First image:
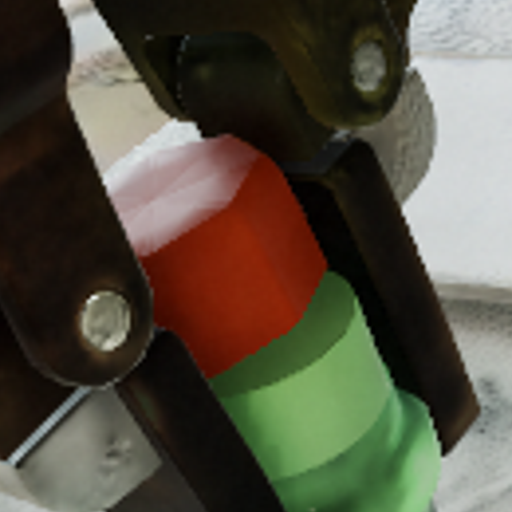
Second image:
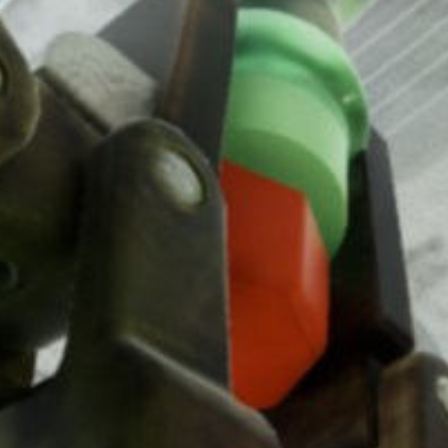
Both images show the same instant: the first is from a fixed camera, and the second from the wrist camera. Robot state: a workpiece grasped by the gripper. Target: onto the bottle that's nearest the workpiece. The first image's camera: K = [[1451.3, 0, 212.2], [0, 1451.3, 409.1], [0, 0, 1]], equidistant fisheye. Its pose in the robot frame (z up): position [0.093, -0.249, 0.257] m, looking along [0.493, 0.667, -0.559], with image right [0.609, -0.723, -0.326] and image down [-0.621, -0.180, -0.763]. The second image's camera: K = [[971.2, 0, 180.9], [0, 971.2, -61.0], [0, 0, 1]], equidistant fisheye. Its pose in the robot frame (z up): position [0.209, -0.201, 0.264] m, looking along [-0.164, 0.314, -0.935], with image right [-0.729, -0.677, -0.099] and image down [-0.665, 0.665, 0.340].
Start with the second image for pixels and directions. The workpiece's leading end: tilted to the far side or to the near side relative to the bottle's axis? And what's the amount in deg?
6° to the near side
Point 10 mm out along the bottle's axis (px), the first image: (215, 243)
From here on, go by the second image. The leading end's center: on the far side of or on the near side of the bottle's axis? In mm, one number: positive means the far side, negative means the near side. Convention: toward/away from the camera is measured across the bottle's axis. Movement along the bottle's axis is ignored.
3
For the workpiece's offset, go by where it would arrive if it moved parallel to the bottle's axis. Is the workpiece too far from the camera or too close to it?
Too far from the camera, by 3 mm.
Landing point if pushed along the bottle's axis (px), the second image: (211, 242)
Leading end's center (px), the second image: (210, 251)
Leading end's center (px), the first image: (211, 309)
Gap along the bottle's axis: 1 mm
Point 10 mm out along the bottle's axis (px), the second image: (236, 281)
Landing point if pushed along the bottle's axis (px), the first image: (216, 321)
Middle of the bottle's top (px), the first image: (248, 327)
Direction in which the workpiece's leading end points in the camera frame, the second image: [0.11, -0.43, 0.89]
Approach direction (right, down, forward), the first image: [0.33, 0.76, 0.56]
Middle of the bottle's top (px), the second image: (241, 219)
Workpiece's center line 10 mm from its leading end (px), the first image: (167, 229)
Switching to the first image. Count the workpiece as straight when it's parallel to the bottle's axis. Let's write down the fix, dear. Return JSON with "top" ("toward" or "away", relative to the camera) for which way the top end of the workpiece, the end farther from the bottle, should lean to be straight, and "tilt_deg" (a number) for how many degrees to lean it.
{"top": "toward", "tilt_deg": 2}
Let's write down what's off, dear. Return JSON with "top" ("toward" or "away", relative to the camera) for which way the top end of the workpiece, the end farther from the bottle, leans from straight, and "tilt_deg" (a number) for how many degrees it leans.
{"top": "away", "tilt_deg": 2}
